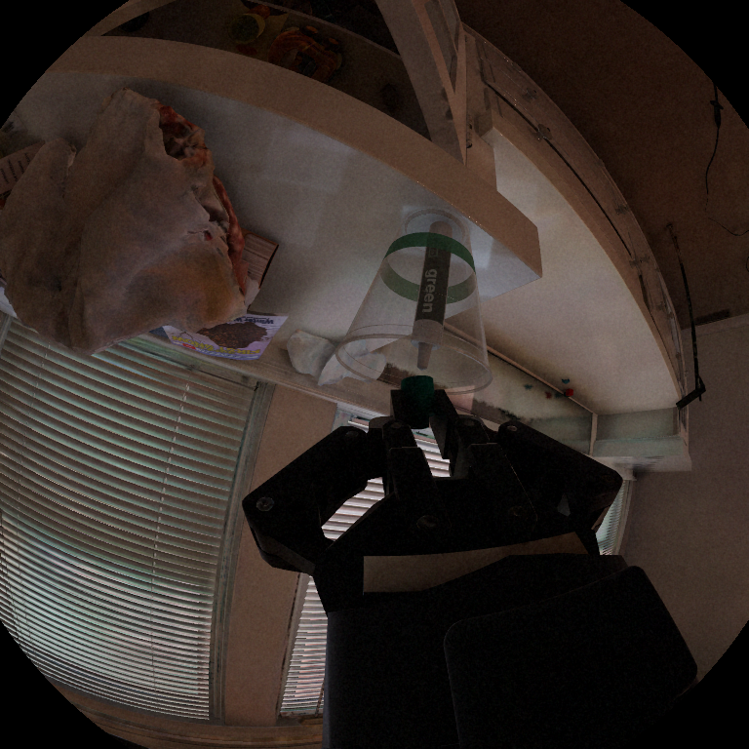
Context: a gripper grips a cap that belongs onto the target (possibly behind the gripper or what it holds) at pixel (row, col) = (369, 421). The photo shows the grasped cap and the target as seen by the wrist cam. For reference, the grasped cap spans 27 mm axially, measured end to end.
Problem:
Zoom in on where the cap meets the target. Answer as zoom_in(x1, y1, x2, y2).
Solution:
zoom_in(360, 340, 460, 440)
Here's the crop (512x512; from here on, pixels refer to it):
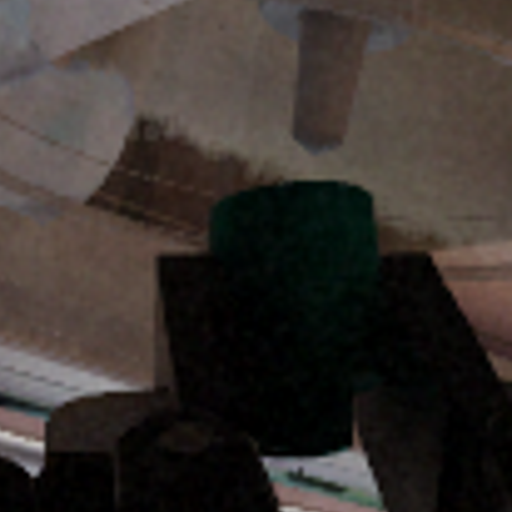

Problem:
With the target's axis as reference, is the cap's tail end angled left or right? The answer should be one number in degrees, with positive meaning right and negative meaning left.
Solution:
13

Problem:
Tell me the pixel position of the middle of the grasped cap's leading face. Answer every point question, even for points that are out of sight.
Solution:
[289, 202]

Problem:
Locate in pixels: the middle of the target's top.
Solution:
[315, 151]

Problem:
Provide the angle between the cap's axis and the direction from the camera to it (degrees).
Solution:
73°

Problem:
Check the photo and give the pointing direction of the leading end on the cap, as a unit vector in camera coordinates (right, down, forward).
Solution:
[-0.02, -0.95, 0.31]

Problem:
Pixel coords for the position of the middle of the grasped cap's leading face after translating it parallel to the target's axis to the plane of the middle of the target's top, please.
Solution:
[298, 148]
